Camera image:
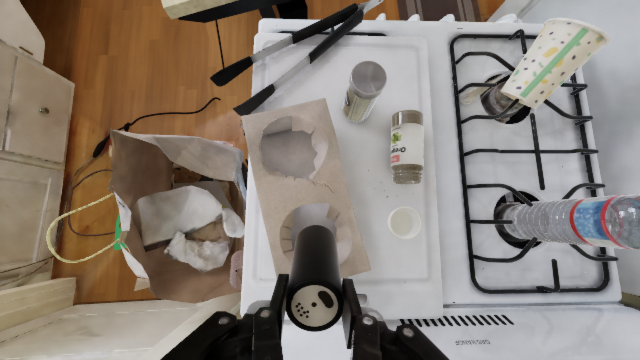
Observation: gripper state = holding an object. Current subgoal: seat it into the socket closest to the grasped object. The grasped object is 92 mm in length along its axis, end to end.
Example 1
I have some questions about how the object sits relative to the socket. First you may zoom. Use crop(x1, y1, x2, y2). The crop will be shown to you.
crop(240, 170, 410, 340)
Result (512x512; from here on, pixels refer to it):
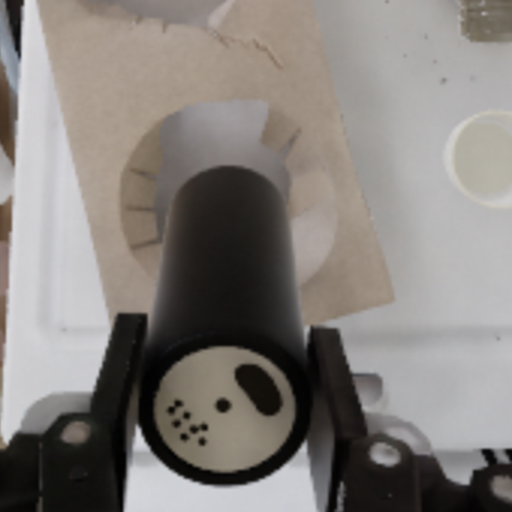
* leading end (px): [228, 222]
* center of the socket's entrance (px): [228, 201]
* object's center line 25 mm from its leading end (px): [227, 259]
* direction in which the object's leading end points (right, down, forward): [-0.01, -0.18, 0.98]

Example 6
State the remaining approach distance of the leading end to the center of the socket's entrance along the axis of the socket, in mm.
Can't tell exactly from nearly end-on: about 33 to 63 mm. A side view would help.
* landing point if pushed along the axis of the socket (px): [227, 211]
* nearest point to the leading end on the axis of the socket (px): [229, 211]

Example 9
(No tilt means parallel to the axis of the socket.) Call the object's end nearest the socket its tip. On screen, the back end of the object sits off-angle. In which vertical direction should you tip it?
Up

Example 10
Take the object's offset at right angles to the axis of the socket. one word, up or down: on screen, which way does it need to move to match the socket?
up

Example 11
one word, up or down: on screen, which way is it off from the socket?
down
